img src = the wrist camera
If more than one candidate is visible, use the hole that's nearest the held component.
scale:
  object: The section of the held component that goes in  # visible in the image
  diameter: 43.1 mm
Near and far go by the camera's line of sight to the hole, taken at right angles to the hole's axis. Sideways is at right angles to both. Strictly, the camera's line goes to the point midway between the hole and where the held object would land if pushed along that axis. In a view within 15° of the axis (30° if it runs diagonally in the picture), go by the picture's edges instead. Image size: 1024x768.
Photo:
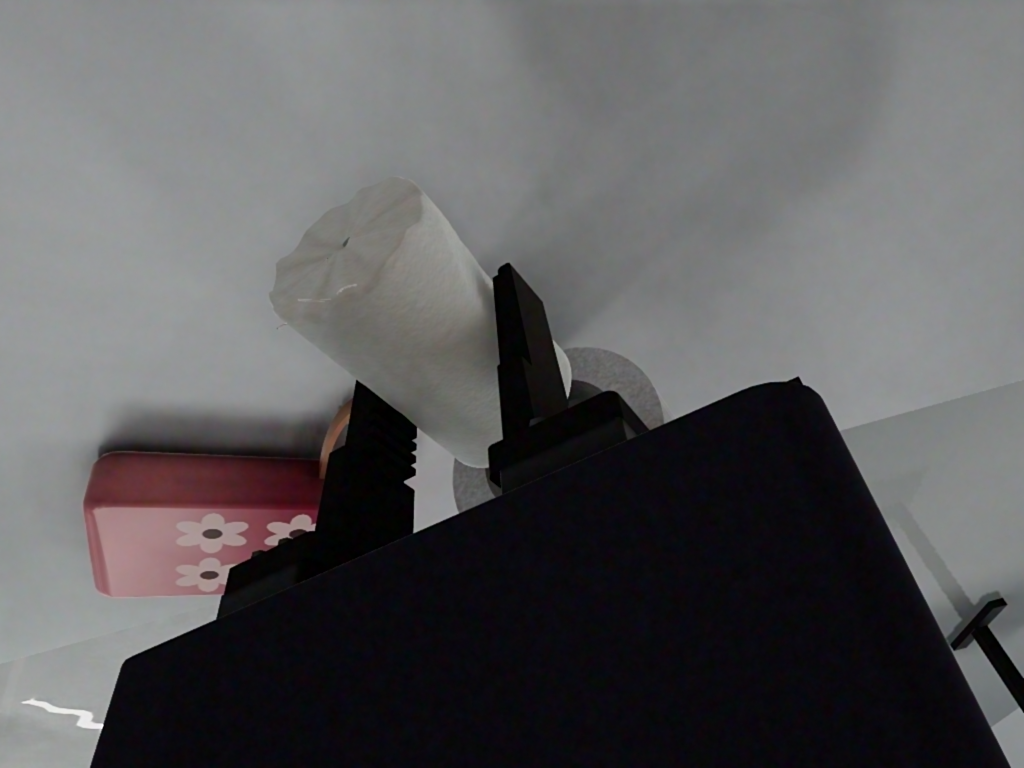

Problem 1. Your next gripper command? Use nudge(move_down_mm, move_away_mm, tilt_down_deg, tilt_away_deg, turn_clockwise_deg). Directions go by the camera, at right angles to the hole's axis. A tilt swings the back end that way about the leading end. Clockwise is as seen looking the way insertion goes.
nudge(0.3, 0.1, 0, -6, 0)
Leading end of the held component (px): [507, 402]
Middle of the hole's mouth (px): [549, 444]
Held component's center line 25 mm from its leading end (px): [454, 352]
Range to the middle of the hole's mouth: 21.6 cm
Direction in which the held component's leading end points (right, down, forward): [0.55, 0.55, 0.63]
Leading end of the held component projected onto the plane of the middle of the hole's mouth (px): [550, 444]
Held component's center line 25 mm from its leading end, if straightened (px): [459, 355]
